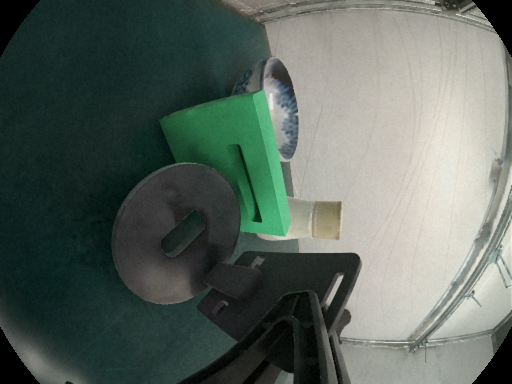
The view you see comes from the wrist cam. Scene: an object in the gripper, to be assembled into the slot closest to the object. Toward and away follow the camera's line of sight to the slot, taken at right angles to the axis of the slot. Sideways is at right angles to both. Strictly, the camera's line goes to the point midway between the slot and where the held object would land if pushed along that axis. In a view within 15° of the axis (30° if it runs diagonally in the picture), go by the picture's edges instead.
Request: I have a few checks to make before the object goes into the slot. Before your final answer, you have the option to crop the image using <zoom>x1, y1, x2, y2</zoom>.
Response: <zoom>20, 20, 310, 310</zoom>
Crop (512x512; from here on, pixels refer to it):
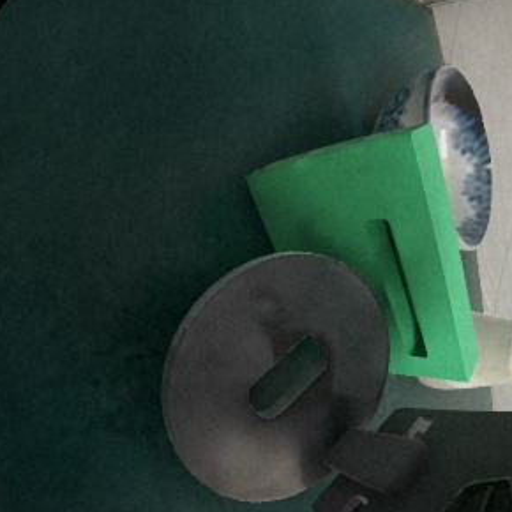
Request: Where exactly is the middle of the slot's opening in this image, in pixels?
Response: (399, 296)
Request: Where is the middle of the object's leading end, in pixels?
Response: (378, 307)
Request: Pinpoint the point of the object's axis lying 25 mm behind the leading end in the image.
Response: (333, 350)
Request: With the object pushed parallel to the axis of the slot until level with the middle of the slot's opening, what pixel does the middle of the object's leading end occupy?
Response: (382, 302)
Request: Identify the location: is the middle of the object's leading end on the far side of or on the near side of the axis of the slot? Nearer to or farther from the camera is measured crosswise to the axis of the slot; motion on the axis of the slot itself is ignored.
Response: Far side
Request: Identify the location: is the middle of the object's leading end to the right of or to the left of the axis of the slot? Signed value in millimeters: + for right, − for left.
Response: -3.8
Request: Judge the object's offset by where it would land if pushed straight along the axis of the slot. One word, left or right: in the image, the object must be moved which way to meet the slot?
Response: right
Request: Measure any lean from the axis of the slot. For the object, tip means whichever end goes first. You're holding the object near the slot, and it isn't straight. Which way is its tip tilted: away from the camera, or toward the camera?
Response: toward
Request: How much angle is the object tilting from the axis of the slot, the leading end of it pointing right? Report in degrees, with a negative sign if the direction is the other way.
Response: 9
